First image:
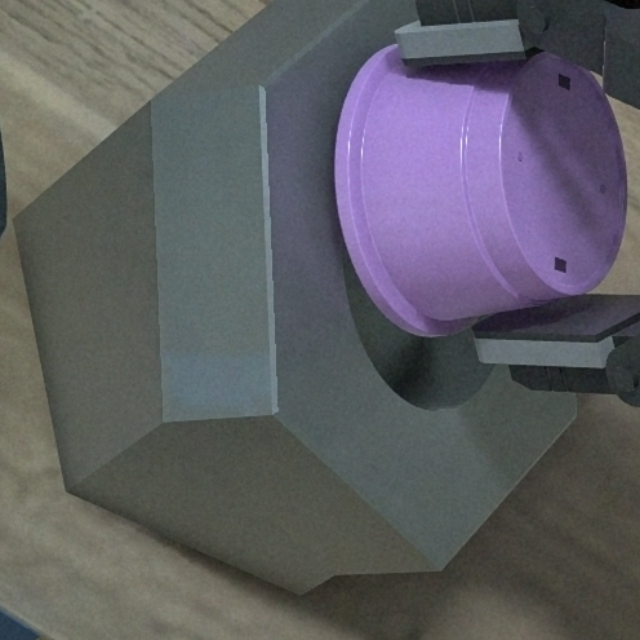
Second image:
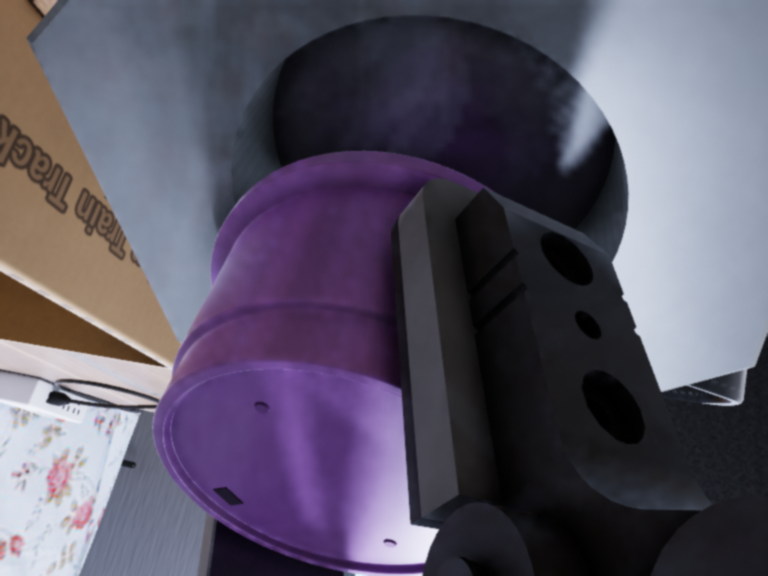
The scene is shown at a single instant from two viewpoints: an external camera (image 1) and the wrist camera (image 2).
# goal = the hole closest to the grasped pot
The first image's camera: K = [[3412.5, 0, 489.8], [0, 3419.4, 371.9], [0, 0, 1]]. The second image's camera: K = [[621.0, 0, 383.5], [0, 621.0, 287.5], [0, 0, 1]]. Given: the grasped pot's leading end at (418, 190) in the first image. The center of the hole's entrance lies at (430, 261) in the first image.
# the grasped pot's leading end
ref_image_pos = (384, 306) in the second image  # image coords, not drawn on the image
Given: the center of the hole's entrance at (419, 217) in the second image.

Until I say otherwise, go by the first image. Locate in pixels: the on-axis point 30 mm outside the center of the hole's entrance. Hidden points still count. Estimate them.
(556, 248)

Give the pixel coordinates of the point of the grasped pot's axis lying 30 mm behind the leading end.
(548, 174)

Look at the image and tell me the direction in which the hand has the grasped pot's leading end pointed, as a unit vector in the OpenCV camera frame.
[-0.84, 0.07, 0.53]

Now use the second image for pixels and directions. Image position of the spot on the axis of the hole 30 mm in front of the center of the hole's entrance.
(383, 364)

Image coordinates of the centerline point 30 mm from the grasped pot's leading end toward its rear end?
(338, 460)

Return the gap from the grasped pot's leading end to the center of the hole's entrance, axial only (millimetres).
4 mm

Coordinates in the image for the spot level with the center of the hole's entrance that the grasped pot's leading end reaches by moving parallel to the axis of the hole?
(389, 289)

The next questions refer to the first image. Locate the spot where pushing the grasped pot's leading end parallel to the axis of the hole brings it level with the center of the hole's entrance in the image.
(400, 192)

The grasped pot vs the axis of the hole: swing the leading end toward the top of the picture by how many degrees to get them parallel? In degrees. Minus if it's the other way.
0

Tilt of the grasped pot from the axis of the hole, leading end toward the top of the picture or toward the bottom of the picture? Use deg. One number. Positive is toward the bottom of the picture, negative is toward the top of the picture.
0

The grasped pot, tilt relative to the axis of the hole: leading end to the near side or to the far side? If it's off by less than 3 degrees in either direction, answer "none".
none

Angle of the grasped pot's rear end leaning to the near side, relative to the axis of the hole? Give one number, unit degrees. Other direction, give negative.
-1

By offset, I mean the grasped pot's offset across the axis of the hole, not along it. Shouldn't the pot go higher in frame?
No

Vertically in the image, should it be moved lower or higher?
Lower

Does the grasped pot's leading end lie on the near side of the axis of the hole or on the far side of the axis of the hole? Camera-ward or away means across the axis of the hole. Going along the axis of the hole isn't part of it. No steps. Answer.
near side

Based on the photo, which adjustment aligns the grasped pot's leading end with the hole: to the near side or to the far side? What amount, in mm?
far side, 8 mm

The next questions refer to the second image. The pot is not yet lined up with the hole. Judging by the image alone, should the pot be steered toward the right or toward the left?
Toward the right
